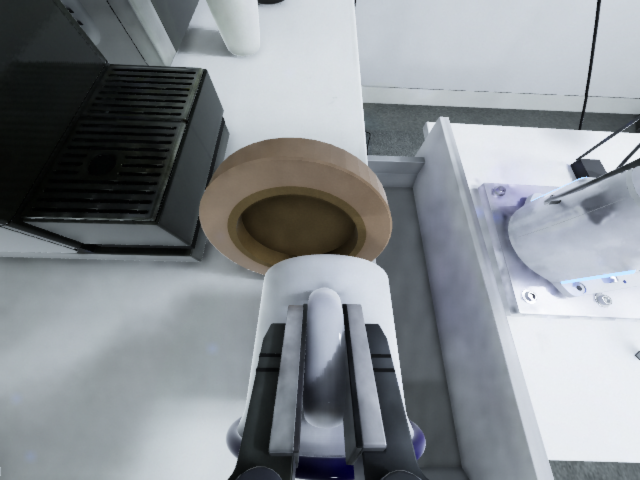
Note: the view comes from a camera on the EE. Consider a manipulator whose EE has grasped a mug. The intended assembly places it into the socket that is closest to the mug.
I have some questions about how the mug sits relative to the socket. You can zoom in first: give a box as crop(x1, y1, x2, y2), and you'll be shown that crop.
crop(160, 90, 530, 460)
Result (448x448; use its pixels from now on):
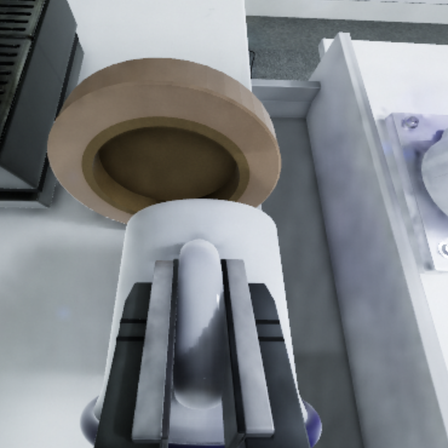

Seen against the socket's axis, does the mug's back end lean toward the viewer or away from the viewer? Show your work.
If it were straight, the mug would be seen about 62° from end-on
It's seen about 72° from end-on
Its back end leans 72 - 62 = 10° away from the viewer, so its leading end points toward the viewer
=> Away

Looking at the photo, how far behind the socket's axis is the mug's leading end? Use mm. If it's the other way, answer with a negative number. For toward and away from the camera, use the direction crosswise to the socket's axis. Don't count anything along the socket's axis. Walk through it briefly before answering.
Leading end at [200, 224], socket at [167, 182]
Gap along the axis ≈ 21.0 mm
Pushed straight in, it lands at [200, 193]
Its miss has a component of 10.4 px away from the viewer
Scale that way ≈ 0.98 px/mm
Offset = 10.4 / 0.98 = 10.6 mm
=> 10.6

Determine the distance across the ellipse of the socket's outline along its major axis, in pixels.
147 px

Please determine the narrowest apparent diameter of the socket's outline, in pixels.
90 px

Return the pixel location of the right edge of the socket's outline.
[238, 185]

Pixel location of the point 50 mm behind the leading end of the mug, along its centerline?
[200, 326]

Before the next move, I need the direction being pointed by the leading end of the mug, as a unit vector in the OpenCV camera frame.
[0.02, -0.88, 0.47]

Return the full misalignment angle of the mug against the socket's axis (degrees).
9°
